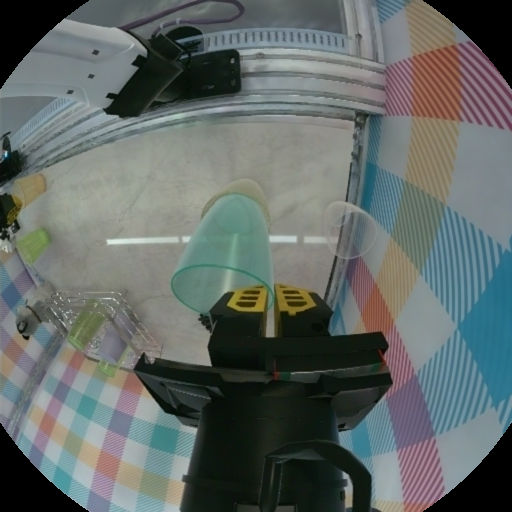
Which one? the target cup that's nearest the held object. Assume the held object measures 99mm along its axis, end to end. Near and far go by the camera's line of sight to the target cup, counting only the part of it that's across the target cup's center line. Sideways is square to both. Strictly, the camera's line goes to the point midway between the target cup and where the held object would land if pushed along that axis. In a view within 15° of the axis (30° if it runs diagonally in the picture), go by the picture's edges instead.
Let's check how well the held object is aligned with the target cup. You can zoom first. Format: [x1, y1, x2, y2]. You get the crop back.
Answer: [110, 120, 340, 350]
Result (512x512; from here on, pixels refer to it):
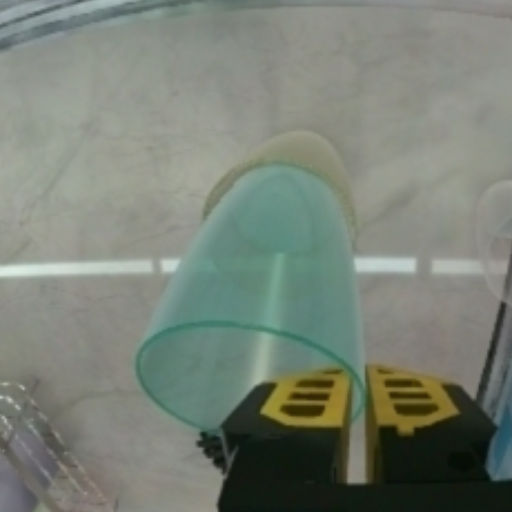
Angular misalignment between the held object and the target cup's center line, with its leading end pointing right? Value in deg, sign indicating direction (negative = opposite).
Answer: -5
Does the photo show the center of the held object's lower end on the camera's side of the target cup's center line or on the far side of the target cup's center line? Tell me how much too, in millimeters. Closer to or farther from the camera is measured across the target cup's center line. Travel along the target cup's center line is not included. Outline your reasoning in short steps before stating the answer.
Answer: Leading end at x=284, y=209, target cup at x=277, y=234
Gap along the axis ≈ 8.8 mm
Pushed straight in, it lands at x=286, y=202
Its miss has a component of 33.3 px towards the camera
Scale that way ≈ 1.85 px/mm
Offset = 33.3 / 1.85 = 18.0 mm
Answer: Camera's side, 18.0 mm
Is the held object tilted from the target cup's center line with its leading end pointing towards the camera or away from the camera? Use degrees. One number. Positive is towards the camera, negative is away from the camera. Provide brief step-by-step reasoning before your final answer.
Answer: Leading end at x=284, y=209
50 mm back along its center line: x=268, y=288
If it were straight, that would be at x=265, y=259
The difference has a component of 28.6 px away from the camera
At about 2.23 px/mm, that's 28.6 / 2.23 = 12.8 mm
Its rear end leans asin(12.8 / 50) = 15° that way, so its leading end points towards the camera
Answer: 15
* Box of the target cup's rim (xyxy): [204, 162, 353, 298]
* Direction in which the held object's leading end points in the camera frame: [0.06, -0.76, 0.65]
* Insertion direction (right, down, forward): [0.06, -0.55, 0.83]
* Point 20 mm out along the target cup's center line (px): x=271, y=252
